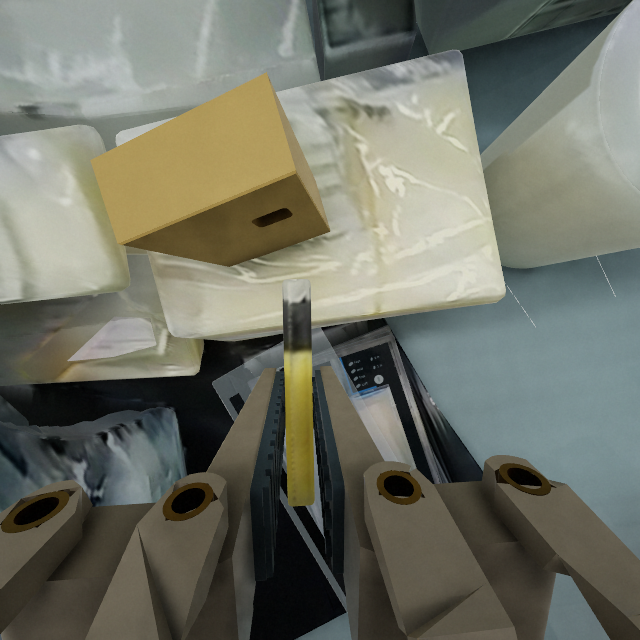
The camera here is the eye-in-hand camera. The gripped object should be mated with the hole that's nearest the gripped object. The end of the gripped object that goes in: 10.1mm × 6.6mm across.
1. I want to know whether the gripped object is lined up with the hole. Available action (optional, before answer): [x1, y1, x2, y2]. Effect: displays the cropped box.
[150, 120, 400, 370]
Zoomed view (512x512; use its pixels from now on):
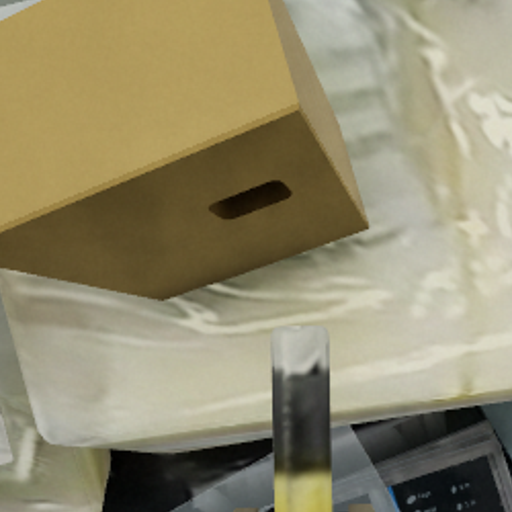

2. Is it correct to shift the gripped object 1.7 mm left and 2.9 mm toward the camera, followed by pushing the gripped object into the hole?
Not yet. Tilt the gripped object's back end 15.7° right and 3.2° toward the camera, pivoting on its leading end. Turn it 13.6° counterclockwise, as seen from its back end. Then make that move, and push it straight in.

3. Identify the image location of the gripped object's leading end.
(300, 326)

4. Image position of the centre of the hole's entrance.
(251, 201)

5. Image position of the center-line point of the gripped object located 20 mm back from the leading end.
(302, 441)

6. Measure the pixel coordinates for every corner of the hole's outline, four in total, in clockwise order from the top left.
(203, 207), (278, 177), (295, 195), (226, 221)

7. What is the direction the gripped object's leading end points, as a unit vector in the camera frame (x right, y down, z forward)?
[-0.02, -1.00, -0.07]

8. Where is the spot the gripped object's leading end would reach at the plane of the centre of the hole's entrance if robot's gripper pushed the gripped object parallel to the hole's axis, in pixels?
(262, 204)
